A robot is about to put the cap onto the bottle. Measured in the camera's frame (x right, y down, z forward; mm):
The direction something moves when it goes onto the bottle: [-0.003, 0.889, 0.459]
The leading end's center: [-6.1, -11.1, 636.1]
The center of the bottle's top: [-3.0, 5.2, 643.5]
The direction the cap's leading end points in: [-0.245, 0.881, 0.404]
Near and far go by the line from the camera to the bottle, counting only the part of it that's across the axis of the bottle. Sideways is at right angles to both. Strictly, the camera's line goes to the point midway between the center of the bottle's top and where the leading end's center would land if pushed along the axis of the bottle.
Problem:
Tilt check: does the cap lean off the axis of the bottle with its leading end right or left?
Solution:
Left

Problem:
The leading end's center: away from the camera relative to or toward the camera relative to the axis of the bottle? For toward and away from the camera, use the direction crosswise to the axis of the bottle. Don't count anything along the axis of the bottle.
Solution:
Away

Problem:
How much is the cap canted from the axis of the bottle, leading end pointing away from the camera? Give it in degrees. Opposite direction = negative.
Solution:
-3

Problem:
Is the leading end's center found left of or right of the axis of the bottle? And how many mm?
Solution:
3.1 mm left
